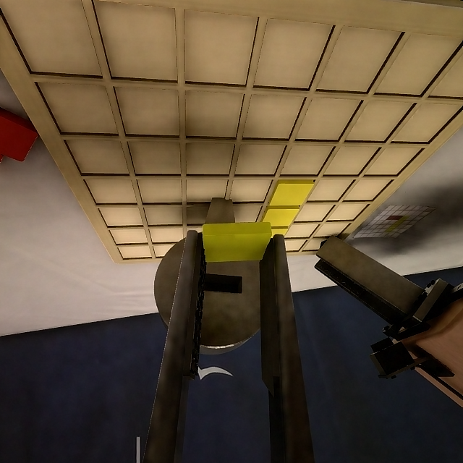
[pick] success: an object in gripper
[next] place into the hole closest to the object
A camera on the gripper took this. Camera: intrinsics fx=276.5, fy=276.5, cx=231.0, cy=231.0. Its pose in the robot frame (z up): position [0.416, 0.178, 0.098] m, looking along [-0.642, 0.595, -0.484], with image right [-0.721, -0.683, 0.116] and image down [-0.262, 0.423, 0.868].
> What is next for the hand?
Tilt the object's back end 4.6 deg right and 3.3 deg away from the camera, pivoting on its leading end. Turn it 6.2 deg clockwise, as seen from its back end. Move the object 0.4 cm left and 0.3 cm away from the camera. Then slide it straight in.

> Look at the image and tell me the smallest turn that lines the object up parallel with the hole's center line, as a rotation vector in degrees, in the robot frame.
[1, 1, -6]

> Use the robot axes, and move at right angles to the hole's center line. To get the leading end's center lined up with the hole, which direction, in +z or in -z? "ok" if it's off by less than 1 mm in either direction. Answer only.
-z

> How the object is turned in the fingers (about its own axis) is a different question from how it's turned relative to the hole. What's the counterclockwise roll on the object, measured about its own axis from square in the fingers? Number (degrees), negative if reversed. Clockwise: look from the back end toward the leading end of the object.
5.5

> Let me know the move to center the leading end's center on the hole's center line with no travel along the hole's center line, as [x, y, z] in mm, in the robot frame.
[2.4, 1.7, -4.1]

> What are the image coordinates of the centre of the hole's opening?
(216, 282)

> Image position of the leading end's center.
(233, 256)

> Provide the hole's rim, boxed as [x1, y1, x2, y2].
[189, 272, 242, 293]

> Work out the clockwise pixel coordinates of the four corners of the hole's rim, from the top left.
(191, 272), (242, 276), (241, 293), (189, 289)

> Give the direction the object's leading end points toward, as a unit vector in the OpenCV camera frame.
[-0.05, 0.47, 0.88]

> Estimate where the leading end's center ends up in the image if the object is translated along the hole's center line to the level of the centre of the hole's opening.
(222, 289)

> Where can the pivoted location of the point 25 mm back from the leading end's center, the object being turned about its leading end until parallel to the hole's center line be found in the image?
(243, 226)
